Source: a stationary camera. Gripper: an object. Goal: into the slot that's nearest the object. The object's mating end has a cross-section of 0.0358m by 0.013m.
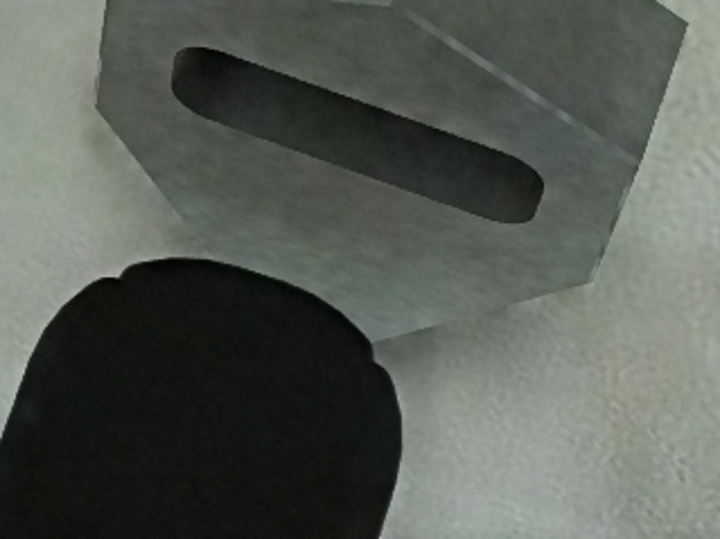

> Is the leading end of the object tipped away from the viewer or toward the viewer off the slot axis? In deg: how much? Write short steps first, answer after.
Leading end at [257, 287]
20 mm back along its center line: [199, 459]
If it were straight, that would be at [190, 461]
The difference has a component of 4.2 px toward the viewer
At about 3.39 px/mm, that's 4.2 / 3.39 = 1.2 mm
Its tail end leans asin(1.2 / 20) = 3° that way, so its leading end points away from the viewer
Answer: away, 3°
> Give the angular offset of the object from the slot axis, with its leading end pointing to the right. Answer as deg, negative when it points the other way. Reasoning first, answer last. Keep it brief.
Leading end at [257, 287]
20 mm back along its center line: [199, 459]
If it were straight, that would be at [190, 461]
The difference has a component of 7.1 px to the right
At about 10.04 px/mm, that's 7.1 / 10.04 = 0.7 mm
Its tail end leans asin(0.7 / 20) = 2° that way, so its leading end points to the left
Answer: -2
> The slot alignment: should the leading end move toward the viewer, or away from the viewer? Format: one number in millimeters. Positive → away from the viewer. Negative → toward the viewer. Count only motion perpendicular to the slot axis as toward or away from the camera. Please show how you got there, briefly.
Leading end at [257, 287], slot at [355, 136]
Gap along the axis ≈ 17.9 mm
Pushed straight in, it lands at [314, 136]
Its miss has a component of 14.8 px away from the viewer
Scale that way ≈ 3.93 px/mm
Offset = 14.8 / 3.93 = 3.8 mm
Answer: -3.8
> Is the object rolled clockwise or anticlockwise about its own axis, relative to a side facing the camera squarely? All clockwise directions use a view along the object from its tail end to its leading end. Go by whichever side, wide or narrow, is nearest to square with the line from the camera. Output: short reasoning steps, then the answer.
Across its leading end, its midline runs from [169, 259] to [344, 315]
Square to the camera, that would run from [170, 257] to [344, 316]
So it's rolled about 2° anticlockwise
Answer: anticlockwise
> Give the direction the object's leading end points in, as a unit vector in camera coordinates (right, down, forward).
[0.29, -0.82, 0.50]
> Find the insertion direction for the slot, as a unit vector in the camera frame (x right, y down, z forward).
[0.33, -0.83, 0.44]
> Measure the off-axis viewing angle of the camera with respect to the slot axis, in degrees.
66°
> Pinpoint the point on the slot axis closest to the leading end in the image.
[298, 288]
